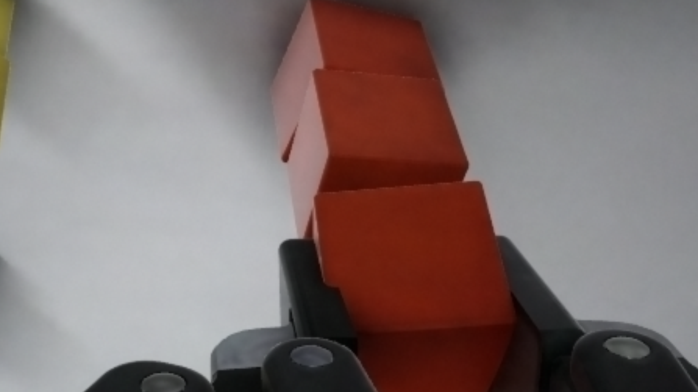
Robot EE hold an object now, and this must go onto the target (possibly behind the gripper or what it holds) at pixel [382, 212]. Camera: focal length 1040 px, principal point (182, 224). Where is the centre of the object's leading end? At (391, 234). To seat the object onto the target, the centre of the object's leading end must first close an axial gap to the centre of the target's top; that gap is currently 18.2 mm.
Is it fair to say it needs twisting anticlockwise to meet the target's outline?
No

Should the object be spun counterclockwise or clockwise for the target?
Clockwise

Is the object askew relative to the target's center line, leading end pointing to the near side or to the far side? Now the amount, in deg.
8° to the near side

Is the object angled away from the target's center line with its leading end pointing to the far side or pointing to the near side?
Near side

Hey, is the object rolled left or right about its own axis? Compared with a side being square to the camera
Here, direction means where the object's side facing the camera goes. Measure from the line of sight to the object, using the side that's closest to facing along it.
Right

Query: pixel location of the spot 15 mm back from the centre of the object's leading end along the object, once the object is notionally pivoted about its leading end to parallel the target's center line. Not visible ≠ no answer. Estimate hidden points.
(409, 304)

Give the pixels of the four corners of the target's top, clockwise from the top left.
(329, 152), (472, 164), (429, 265), (298, 255)

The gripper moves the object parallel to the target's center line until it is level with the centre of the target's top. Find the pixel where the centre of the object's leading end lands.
(373, 160)

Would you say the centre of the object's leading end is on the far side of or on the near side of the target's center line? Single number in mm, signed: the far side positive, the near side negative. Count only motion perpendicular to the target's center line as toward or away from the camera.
-12.8

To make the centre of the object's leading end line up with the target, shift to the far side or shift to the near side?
Far side

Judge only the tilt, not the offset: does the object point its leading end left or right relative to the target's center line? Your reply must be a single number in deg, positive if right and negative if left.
+3

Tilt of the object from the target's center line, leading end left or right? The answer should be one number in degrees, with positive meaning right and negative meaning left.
+3

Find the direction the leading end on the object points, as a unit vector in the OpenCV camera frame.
[-0.03, -0.80, 0.61]

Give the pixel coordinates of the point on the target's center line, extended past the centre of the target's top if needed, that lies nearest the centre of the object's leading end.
(400, 285)

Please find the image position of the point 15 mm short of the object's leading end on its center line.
(406, 313)

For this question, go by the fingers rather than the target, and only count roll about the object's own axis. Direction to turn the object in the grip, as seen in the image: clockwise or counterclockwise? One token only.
clockwise

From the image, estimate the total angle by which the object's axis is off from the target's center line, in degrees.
8
